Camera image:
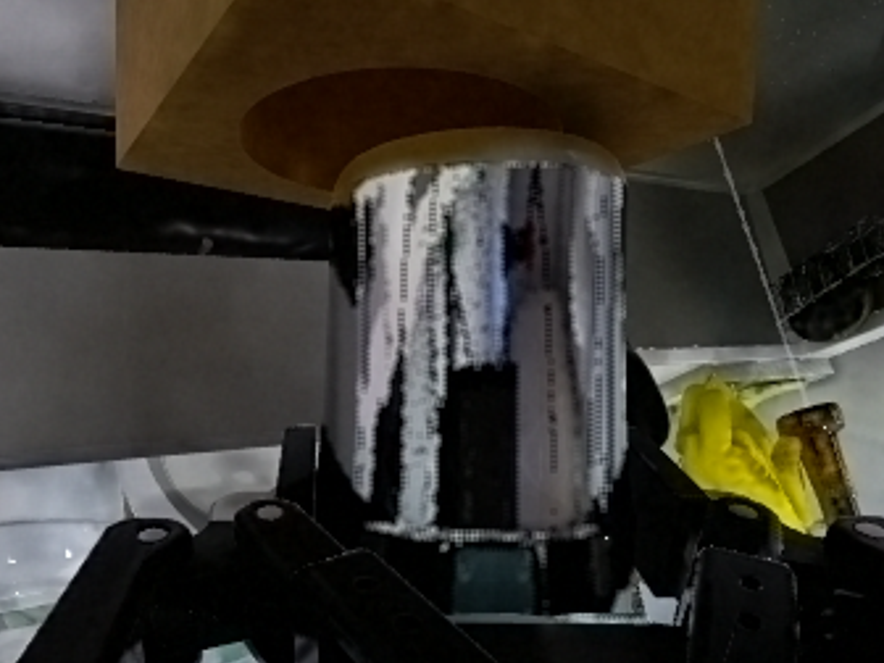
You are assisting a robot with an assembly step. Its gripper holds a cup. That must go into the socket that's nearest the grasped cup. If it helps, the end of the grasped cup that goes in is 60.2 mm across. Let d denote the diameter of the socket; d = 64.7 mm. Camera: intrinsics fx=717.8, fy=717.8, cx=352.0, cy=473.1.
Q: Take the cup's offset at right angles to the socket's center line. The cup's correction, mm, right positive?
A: -16 mm

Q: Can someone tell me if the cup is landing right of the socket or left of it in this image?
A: It's landing right of it.

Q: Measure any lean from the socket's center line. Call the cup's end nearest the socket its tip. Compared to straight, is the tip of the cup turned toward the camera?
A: Yes

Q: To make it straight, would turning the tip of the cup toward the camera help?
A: No
